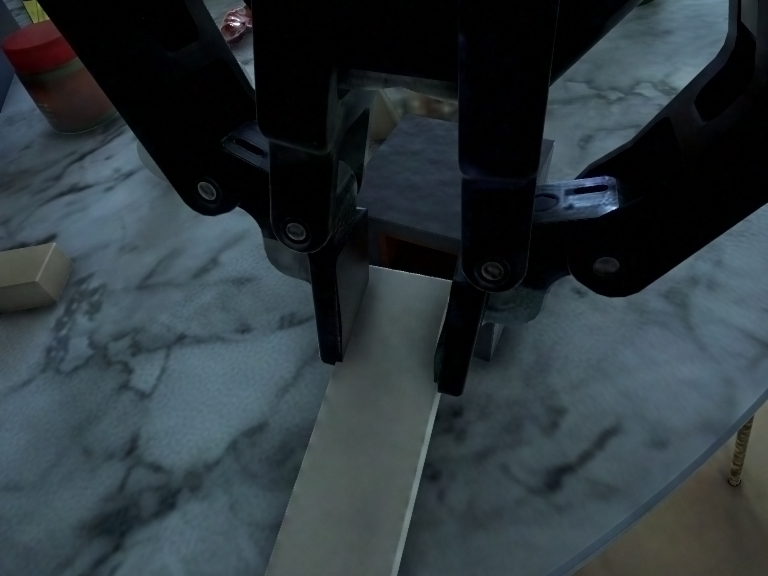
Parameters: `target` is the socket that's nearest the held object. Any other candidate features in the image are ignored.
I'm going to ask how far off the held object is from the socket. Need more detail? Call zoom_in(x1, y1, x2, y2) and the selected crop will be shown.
zoom_in(80, 116, 540, 576)
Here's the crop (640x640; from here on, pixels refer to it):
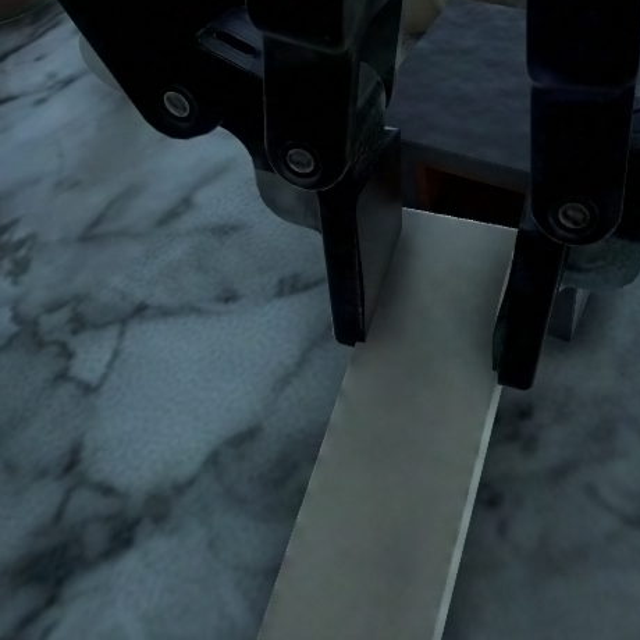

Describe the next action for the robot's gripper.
Tilt the held object's rear end 13° left and 11° to the near side, pivoting on its leading end. Roll it 2° counterclockwise, as seen from its rear end. Shift the held object 2.0 mm to the far side. Then guide it straight in.

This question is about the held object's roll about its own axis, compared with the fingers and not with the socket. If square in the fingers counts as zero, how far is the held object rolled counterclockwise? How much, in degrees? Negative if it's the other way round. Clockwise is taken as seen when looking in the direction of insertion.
3

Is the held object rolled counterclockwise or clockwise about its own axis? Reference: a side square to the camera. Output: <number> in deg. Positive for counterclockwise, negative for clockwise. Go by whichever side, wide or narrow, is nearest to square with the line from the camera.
12

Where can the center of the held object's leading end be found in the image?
[468, 232]

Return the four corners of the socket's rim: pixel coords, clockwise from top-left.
[424, 166], [547, 200], [544, 245], [429, 210]

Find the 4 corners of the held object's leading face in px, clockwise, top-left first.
[400, 205], [532, 230], [533, 258], [411, 234]

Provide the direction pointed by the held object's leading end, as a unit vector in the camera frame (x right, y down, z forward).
[0.28, -0.88, 0.38]

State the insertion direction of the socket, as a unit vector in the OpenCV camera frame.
[0.44, -0.71, 0.55]

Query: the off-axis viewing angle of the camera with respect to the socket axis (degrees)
52°

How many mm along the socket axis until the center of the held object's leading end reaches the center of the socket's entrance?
9.6 mm

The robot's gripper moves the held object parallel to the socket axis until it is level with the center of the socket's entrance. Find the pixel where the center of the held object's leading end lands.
[486, 200]

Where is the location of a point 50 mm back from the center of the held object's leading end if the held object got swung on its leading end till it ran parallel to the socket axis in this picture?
[343, 450]
